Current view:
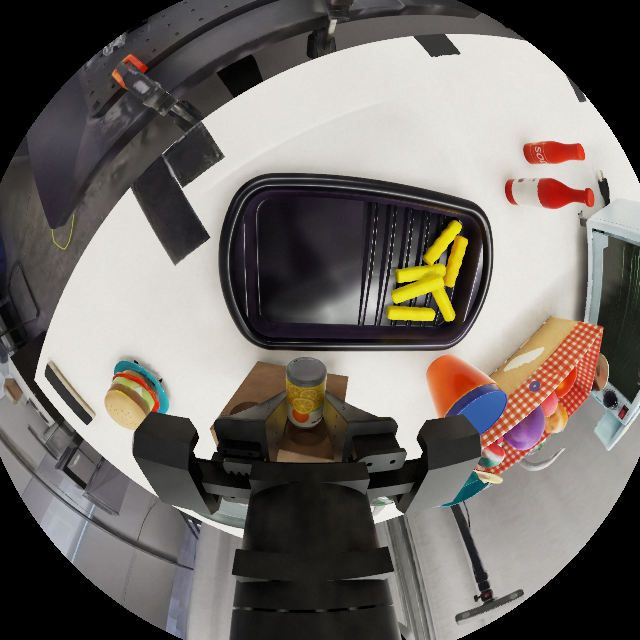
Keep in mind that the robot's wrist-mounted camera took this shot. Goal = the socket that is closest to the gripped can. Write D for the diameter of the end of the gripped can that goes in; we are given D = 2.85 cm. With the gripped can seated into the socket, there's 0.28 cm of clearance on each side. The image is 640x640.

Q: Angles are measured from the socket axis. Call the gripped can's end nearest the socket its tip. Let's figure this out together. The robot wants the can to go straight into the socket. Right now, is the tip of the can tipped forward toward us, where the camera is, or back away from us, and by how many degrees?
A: Back away from us, 3 degrees.
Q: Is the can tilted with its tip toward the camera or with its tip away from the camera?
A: It's tilted 3° with its tip away from the camera.
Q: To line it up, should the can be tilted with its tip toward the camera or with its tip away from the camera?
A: Tilt it 3° with its tip toward the camera.
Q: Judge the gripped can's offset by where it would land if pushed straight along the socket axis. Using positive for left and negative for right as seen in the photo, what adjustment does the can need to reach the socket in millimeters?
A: -2.0 mm
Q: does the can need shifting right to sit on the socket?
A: yes
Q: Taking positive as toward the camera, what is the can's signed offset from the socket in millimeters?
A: -10.5 mm
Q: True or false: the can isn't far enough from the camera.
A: False
